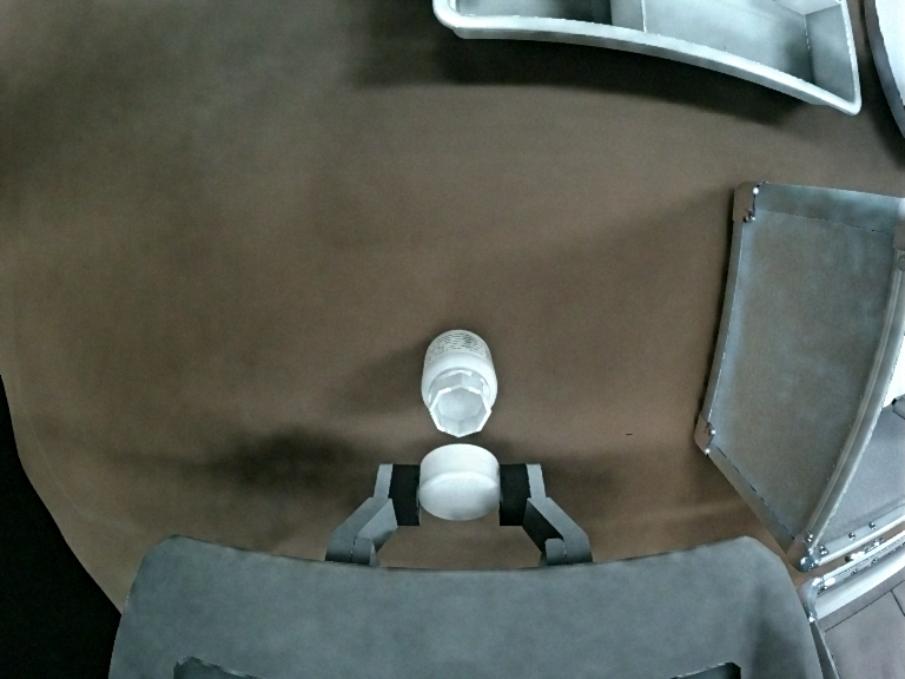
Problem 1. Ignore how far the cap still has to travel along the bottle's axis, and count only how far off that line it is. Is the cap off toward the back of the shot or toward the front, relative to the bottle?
Toward the back
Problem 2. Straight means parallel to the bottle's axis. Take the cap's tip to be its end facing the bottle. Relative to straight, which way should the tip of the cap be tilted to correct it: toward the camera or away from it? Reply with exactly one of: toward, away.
away
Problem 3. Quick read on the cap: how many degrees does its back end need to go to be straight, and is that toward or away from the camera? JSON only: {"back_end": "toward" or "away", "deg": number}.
{"back_end": "toward", "deg": 12.8}
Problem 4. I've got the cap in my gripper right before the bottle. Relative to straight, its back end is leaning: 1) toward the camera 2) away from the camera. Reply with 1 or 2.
2
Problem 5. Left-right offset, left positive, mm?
1 mm
